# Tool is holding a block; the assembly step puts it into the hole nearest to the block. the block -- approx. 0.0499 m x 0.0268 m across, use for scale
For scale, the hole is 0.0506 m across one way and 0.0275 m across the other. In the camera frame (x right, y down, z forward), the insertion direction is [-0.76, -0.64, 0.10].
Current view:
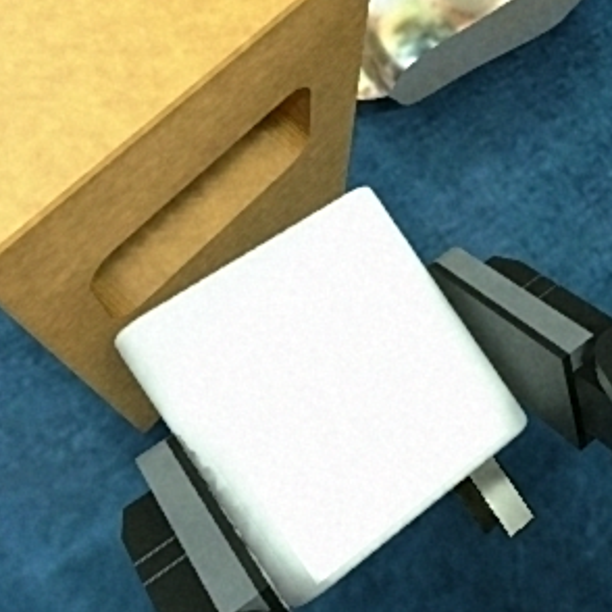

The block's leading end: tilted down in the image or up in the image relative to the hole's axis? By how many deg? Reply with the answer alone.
Up, 15°
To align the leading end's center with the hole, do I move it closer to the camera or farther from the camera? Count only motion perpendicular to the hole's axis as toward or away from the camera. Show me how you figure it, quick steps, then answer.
Leading end at [245, 267], hole at [212, 203]
Gap along the axis ≈ 11.8 mm
Pushed straight in, it lands at [196, 225]
Its miss has a component of 3.5 px farther from the camera
Scale that way ≈ 1.96 px/mm
Offset = 3.5 / 1.96 = 1.8 mm
Answer: Closer
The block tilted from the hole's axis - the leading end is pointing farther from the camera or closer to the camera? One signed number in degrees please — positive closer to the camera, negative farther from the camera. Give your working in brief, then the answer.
If it were straight, the block would be seen about 75° from end-on
It's seen about 81° from end-on
Its back end leans 81 - 75 = 6° farther from the camera, so its leading end points closer to the camera
Answer: 6
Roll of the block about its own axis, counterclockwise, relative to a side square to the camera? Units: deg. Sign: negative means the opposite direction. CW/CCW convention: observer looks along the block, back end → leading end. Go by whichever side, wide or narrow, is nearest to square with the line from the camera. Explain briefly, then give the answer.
Across its leading end, its midline runs from [115, 345] to [359, 198]
Square to the camera, that would run from [119, 348] to [362, 192]
So it's rolled about 10° clockwise
Answer: -10
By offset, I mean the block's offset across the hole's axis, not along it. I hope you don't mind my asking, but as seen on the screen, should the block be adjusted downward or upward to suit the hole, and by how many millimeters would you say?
Upward, 4.8 mm
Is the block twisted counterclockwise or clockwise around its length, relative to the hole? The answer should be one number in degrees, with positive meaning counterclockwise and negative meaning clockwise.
-1
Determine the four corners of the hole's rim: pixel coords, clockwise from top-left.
[81, 278], [311, 74], [309, 148], [117, 326]
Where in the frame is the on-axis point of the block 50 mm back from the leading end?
[404, 503]
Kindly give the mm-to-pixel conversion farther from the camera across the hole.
2.0
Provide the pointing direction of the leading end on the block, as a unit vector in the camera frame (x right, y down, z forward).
[-0.57, -0.82, 0.04]
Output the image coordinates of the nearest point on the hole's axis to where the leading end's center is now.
[261, 245]
